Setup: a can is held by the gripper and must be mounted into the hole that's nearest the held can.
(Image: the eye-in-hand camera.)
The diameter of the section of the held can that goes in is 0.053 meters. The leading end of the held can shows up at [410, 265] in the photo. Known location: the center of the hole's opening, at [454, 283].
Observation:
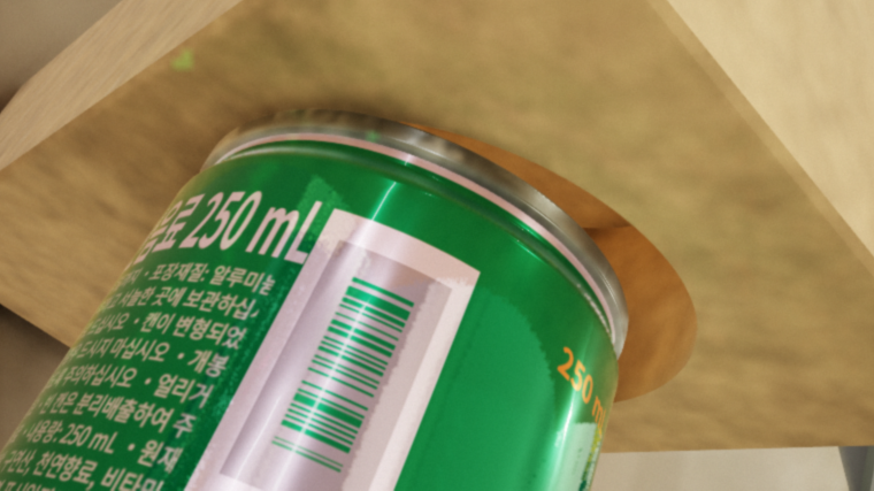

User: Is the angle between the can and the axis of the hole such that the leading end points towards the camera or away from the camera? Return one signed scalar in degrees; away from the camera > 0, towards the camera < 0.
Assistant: 1
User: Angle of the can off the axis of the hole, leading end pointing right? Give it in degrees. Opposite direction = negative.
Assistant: 1
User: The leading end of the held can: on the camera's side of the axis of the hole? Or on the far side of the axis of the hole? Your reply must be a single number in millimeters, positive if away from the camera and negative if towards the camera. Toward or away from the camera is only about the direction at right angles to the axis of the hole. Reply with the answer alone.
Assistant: -1
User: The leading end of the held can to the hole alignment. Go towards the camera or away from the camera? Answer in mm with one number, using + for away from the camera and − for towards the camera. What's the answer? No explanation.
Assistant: 1
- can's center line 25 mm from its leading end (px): [320, 462]
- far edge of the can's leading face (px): [378, 351]
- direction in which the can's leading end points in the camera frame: [0.35, -0.78, 0.52]
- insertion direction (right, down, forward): [0.34, -0.79, 0.50]
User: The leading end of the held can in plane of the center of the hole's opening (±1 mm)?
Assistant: yes
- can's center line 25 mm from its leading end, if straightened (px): [322, 464]
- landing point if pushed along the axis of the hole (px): [412, 261]
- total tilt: 1°
